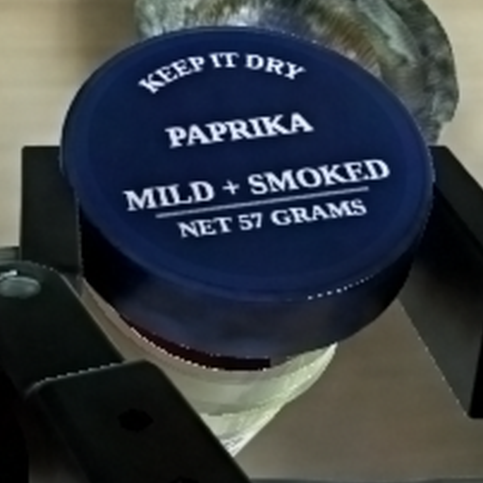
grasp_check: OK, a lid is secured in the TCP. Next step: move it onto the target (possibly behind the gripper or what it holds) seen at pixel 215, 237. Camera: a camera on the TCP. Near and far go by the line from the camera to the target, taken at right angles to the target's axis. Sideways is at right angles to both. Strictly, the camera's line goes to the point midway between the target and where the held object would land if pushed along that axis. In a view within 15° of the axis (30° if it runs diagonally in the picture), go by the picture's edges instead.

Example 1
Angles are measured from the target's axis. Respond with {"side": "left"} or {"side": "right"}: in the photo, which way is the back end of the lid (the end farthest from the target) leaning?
{"side": "left"}

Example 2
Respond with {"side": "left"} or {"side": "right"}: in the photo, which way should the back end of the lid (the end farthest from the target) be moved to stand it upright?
{"side": "right"}

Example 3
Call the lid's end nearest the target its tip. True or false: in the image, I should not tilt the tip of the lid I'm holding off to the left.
False

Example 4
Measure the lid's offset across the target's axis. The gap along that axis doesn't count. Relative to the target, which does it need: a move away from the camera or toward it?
toward

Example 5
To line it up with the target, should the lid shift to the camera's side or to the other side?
the camera's side

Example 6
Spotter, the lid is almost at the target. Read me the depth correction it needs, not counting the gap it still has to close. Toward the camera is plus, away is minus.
+1 mm
